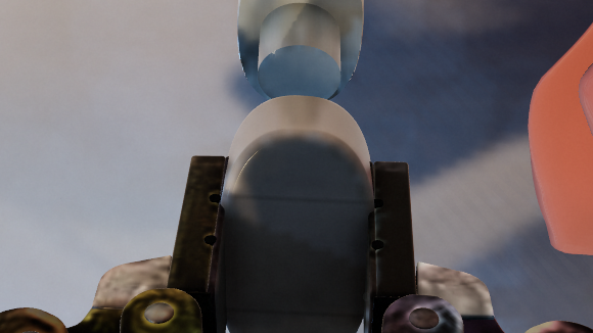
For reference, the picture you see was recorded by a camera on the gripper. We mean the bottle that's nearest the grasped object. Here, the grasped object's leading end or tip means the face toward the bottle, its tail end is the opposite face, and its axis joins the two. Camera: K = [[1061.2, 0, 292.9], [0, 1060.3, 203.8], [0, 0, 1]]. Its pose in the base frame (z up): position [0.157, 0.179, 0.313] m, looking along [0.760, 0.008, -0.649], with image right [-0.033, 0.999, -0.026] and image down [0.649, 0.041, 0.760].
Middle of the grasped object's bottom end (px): (296, 211)
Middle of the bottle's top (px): (299, 77)
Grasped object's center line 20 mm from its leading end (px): (294, 255)
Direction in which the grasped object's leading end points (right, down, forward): [0.02, -0.38, 0.93]
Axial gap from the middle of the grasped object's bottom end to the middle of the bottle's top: 40.9 mm
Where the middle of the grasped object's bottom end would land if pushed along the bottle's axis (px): (301, 64)
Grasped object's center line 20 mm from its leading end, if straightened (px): (294, 297)

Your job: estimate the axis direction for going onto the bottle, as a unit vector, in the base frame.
[0.00, 0.00, -1.00]

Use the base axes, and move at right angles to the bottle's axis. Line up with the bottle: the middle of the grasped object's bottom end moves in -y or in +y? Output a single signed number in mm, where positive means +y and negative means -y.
-0.4

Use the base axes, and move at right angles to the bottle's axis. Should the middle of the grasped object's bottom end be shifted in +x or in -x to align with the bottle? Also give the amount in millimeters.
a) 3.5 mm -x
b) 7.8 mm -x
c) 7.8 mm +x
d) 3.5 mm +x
d

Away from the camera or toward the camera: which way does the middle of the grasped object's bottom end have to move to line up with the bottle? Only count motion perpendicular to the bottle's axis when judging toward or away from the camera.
Away

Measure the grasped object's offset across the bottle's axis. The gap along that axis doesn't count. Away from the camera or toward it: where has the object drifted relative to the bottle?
Toward it

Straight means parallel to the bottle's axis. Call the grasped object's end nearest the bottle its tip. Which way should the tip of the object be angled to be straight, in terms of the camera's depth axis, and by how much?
Toward the camera, 27.4°
